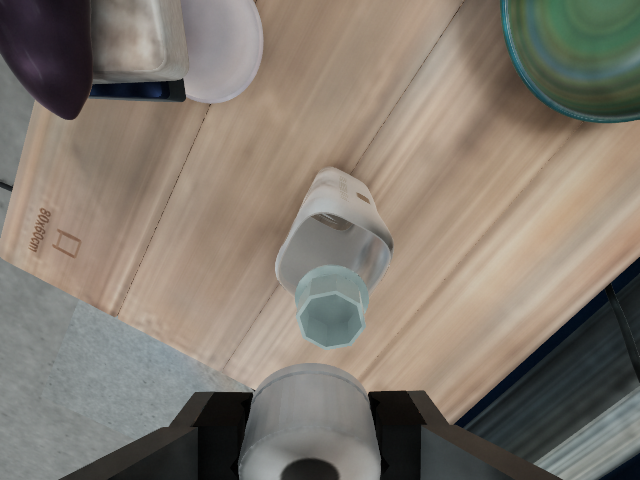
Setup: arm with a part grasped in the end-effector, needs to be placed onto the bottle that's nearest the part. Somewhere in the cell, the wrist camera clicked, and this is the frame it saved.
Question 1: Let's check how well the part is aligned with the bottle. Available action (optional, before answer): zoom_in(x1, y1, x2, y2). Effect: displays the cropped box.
zoom_in(140, 180, 440, 480)
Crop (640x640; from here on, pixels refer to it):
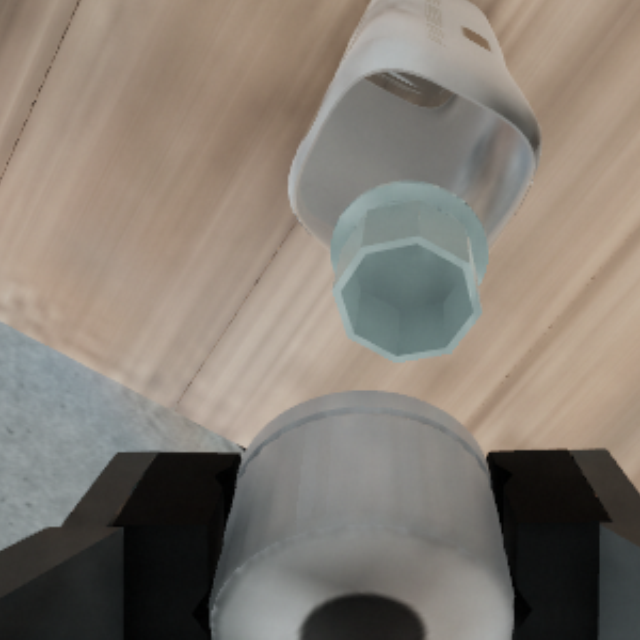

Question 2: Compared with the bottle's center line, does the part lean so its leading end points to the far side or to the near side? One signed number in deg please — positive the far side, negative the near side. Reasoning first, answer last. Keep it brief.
If it were straight, the part would be seen about 49° from end-on
It's seen about 50° from end-on
Its tail end leans 50 - 49 = 1° to the far side, so its leading end points to the near side
So: -1

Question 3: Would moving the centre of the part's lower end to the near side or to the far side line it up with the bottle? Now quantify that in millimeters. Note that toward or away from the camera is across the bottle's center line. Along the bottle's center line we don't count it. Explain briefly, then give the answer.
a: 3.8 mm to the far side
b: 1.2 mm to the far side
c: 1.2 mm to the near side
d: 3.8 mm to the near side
Leading end at [364, 486], bottle at [406, 302]
Gap along the axis ≈ 34.4 mm
Pushed straight on, it lands at [380, 319]
Its miss has a component of 18.4 px to the far side
Scale that way ≈ 4.83 px/mm
Offset = 18.4 / 4.83 = 3.8 mm
So: d

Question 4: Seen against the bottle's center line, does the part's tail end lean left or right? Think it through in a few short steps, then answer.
Leading end at [364, 486]
10 mm back along its center line: [363, 564]
If it were straight, that would be at [356, 563]
The difference has a component of 6.7 px right
At about 8.96 px/mm, that's 6.7 / 8.96 = 0.7 mm
Its tail end leans asin(0.7 / 10) = 4° that way, so its leading end points left
So: Right
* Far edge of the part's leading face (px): [359, 573]
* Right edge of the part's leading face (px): [488, 489]
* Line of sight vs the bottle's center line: 35 degrees
